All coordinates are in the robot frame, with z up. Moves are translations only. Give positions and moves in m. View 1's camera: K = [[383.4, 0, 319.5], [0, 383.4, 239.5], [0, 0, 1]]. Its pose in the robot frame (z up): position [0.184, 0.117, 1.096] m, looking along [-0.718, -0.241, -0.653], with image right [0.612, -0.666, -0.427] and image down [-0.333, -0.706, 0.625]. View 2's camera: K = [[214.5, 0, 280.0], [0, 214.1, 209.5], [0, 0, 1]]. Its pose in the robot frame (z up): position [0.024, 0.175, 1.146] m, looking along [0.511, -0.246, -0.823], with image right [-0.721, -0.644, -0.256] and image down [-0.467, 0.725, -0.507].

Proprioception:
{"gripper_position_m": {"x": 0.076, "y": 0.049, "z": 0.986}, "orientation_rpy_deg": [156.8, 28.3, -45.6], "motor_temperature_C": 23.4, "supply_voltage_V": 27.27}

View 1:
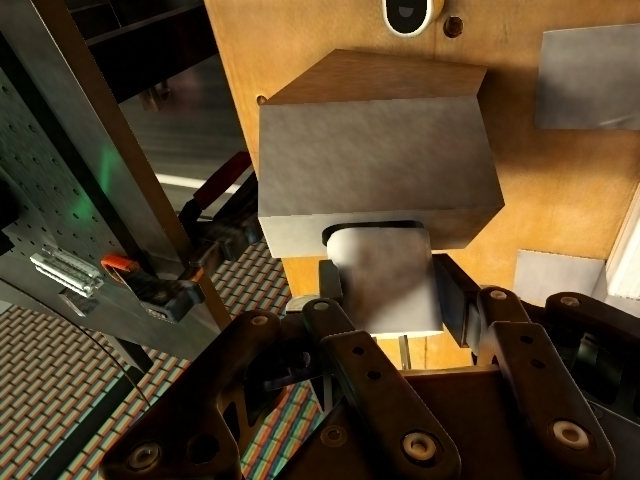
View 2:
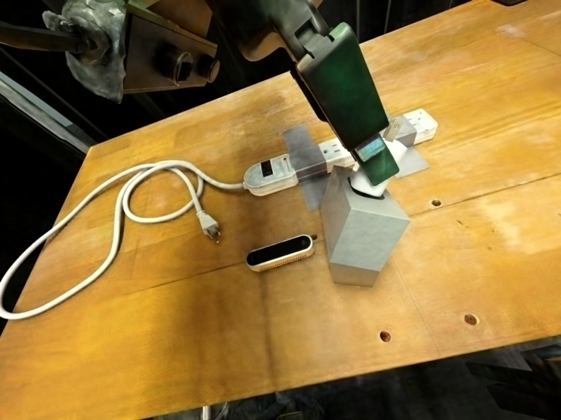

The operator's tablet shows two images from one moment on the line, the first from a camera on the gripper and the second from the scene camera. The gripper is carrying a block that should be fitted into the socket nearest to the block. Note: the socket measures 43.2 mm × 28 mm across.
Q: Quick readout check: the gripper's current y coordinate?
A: 0.049 m
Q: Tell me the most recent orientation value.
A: [156.8, 28.3, -45.6]
